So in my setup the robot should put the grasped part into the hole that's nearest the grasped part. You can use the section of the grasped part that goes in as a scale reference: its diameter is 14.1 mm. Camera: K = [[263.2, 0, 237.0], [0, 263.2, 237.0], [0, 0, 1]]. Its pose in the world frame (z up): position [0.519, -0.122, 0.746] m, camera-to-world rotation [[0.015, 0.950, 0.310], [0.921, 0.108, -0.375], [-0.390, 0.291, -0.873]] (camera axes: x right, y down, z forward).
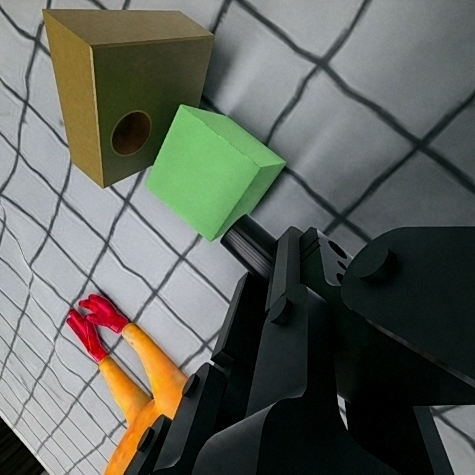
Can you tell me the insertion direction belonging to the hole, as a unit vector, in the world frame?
[-0.57, -0.82, 0.00]

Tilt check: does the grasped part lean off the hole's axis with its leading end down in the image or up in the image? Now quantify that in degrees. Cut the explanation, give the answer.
Up, 4°

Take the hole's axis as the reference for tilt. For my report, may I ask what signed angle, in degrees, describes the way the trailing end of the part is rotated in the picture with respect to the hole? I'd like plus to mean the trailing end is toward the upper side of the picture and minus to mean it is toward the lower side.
-4°

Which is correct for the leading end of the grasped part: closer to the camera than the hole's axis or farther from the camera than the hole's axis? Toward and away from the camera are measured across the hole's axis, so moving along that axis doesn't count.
Farther

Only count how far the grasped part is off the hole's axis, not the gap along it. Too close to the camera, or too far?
Too far.

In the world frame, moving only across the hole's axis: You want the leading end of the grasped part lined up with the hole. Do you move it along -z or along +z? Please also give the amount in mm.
0 mm

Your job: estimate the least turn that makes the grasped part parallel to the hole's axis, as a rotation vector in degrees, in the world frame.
[0, 0, 4]
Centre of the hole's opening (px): (132, 134)
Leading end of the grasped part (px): (232, 227)
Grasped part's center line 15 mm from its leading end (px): (265, 257)
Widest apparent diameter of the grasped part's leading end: 40 px
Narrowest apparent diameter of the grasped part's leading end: 5 px
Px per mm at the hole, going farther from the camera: 1.9
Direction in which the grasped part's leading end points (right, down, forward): [-0.73, -0.68, 0.09]
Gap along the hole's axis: 50 mm
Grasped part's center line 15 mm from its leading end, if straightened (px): (267, 255)
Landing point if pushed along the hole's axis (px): (128, 142)
